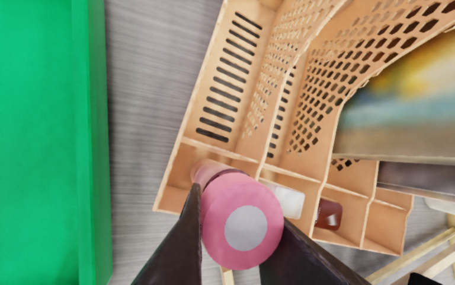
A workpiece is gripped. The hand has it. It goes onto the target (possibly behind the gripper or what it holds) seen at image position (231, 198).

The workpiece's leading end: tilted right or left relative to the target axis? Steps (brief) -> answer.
Leading end at (233, 207)
20 mm back along its center line: (243, 222)
If it were straight, that would be at (246, 221)
The difference has a component of 2.8 px left
At about 1.81 px/mm, that's 2.8 / 1.81 = 1.5 mm
Its back end leans asin(1.5 / 20) = 4° that way, so its leading end points right
Answer: right

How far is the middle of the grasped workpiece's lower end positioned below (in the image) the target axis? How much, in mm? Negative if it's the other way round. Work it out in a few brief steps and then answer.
Leading end at (233, 207), target at (231, 198)
Gap along the axis ≈ 7.8 mm
Pushed straight on, it lands at (229, 203)
Its miss has a component of 4.3 px down in the image
Scale that way ≈ 1.47 px/mm
Offset = 4.3 / 1.47 = 2.9 mm
Answer: 2.9

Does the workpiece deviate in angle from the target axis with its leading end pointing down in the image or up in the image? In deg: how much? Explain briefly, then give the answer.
Leading end at (233, 207)
20 mm back along its center line: (243, 222)
If it were straight, that would be at (246, 221)
The difference has a component of 1.3 px down in the image
At about 1.98 px/mm, that's 1.3 / 1.98 = 0.7 mm
Its back end leans asin(0.7 / 20) = 2° that way, so its leading end points up in the image
Answer: up, 2°

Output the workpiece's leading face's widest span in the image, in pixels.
71 px

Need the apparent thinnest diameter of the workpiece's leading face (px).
64 px

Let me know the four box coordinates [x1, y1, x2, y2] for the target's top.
[200, 168, 258, 229]

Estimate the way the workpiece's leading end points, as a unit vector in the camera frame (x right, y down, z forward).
[-0.22, 0.00, 0.98]
